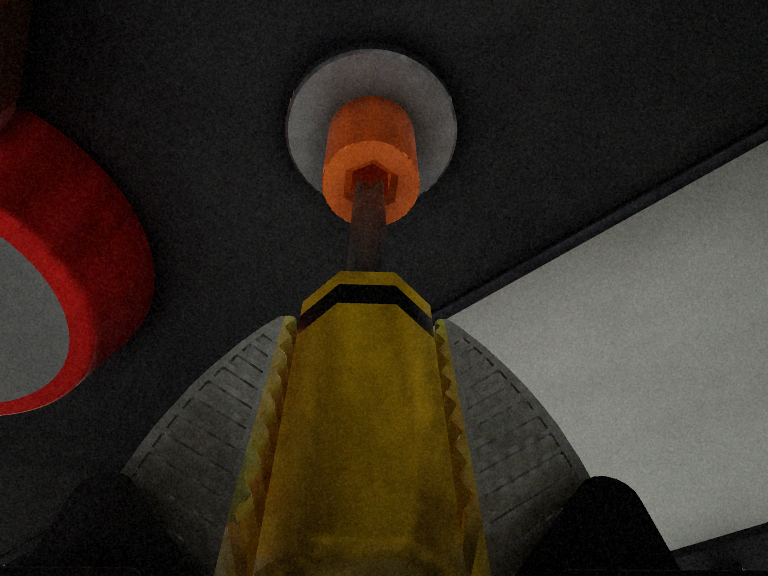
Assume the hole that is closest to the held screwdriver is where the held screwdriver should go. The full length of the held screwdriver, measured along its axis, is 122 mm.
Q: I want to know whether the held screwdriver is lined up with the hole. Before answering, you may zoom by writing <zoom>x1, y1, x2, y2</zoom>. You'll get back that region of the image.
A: <zoom>300, 120, 440, 260</zoom>
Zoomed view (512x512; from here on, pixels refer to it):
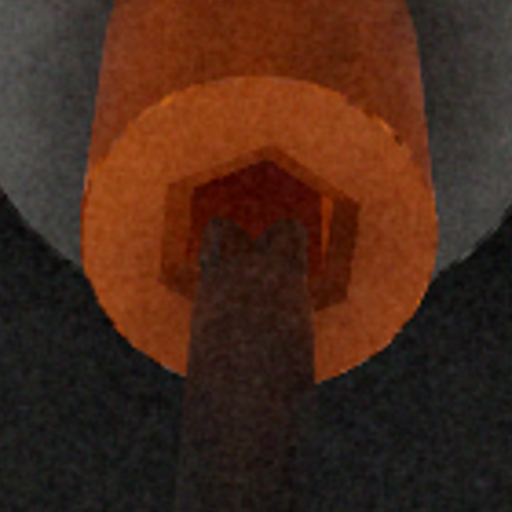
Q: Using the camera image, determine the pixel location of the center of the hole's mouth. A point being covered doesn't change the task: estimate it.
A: (258, 243)
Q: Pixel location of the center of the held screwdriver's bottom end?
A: (253, 256)
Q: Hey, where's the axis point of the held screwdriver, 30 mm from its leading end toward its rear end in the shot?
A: (249, 436)
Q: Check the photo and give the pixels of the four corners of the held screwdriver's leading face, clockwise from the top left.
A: (205, 209), (304, 212), (300, 303), (204, 299)
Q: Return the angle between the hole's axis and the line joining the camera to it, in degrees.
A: 30°
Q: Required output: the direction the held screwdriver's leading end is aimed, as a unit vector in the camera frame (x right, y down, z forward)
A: [-0.01, -0.53, 0.85]
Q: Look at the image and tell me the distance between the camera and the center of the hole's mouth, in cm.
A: 17.7 cm
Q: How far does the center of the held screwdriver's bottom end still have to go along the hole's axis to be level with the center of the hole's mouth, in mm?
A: 1.9 mm
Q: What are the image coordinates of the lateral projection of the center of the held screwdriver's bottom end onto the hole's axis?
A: (258, 255)
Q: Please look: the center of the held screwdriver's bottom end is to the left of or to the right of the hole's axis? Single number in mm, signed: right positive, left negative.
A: -0.4
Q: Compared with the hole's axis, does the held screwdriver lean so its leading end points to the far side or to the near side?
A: Far side
